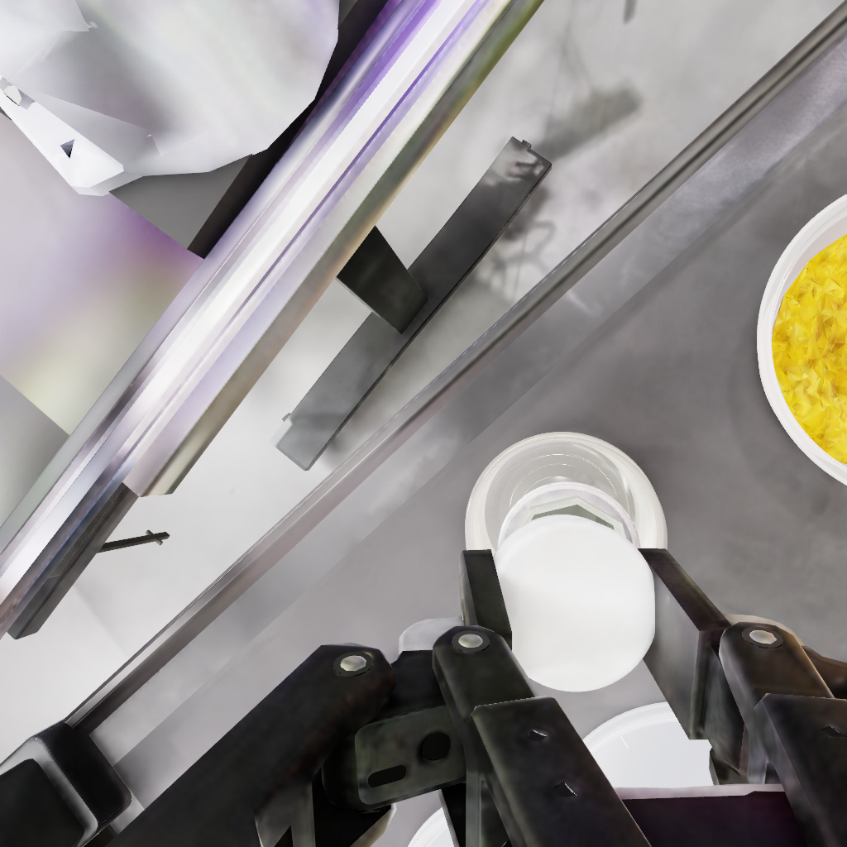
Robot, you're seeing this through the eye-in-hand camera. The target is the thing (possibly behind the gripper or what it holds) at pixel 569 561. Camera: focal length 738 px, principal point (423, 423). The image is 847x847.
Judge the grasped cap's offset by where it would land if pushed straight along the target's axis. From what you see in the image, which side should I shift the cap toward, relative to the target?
The right
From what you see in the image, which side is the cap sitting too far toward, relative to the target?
The left
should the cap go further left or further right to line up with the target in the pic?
further right
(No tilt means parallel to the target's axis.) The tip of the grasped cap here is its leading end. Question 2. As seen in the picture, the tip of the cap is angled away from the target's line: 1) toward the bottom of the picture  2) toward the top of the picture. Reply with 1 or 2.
1
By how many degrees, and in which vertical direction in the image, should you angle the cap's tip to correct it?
2° up
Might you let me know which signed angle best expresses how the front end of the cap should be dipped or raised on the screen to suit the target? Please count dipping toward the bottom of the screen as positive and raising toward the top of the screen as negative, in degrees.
-2°
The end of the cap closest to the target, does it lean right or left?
It leans left.
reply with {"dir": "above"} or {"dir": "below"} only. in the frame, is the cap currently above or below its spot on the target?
{"dir": "below"}
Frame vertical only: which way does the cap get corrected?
Toward the top
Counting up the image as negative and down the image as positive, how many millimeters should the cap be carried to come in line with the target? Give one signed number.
-6 mm
